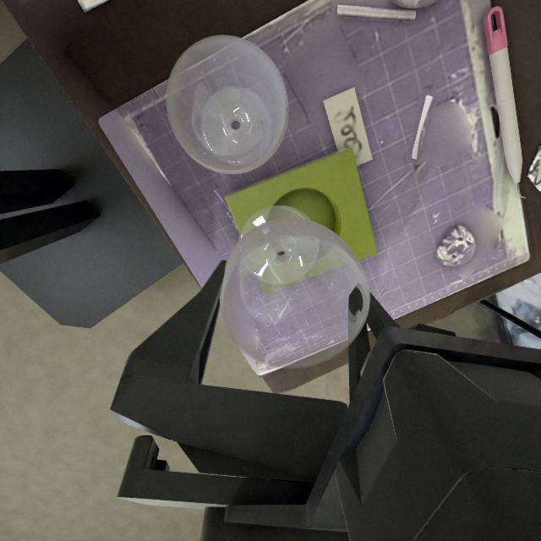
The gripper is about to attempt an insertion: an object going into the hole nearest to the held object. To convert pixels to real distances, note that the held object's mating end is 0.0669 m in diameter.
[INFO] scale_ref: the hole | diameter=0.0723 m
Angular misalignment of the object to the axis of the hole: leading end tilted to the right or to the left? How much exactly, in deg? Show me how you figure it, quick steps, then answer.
Leading end at (278, 246)
50 mm back along its center line: (285, 267)
If it were straight, that would be at (285, 266)
The difference has a component of 0.0 px to the right
At about 1.52 px/mm, that's 0.0 / 1.52 = 0.0 mm
Its rear end leans asin(0.0 / 50) = 0° that way
So: 0 degrees
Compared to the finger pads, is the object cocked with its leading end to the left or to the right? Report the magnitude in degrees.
1 degree left
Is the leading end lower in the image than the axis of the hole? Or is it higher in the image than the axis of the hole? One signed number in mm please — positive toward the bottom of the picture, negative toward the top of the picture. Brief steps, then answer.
Leading end at (278, 246), hole at (303, 227)
Gap along the axis ≈ 44.3 mm
Pushed straight in, it lands at (274, 234)
Its miss has a component of 6.5 px toward the bottom of the picture
Scale that way ≈ 1.03 px/mm
Offset = 6.5 / 1.03 = 6.3 mm
So: 6.3
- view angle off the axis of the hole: 15 degrees
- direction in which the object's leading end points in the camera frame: [-0.06, -0.36, 0.93]
